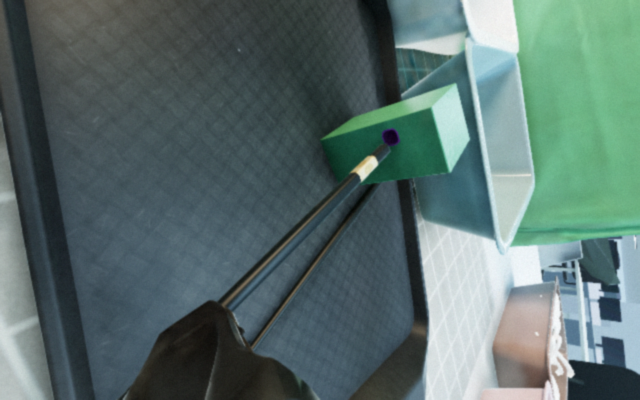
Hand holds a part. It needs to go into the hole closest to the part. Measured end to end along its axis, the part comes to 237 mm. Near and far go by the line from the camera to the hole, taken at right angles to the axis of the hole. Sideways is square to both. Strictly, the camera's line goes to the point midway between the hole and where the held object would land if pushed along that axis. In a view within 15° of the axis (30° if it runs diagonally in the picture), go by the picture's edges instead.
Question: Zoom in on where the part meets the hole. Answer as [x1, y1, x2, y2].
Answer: [320, 90, 420, 190]
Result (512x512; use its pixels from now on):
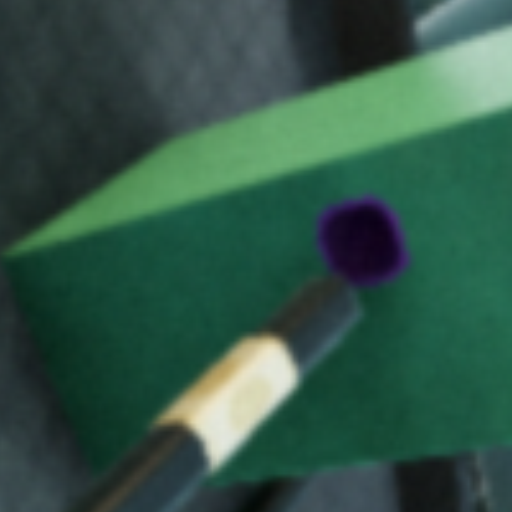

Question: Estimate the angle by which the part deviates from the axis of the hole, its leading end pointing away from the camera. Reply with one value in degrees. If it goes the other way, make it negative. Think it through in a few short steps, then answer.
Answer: If it were straight, the part would be seen about 33° from end-on
It's seen about 38° from end-on
Its rear end leans 38 - 33 = 5° away from the camera, so its leading end points toward the camera
=> -5

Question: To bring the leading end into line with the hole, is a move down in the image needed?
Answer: no
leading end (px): (333, 299)
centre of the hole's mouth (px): (361, 243)
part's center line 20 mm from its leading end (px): (255, 376)
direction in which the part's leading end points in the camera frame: [0.59, -0.56, 0.58]
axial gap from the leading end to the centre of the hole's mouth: 14.5 mm
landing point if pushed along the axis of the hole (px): (378, 256)
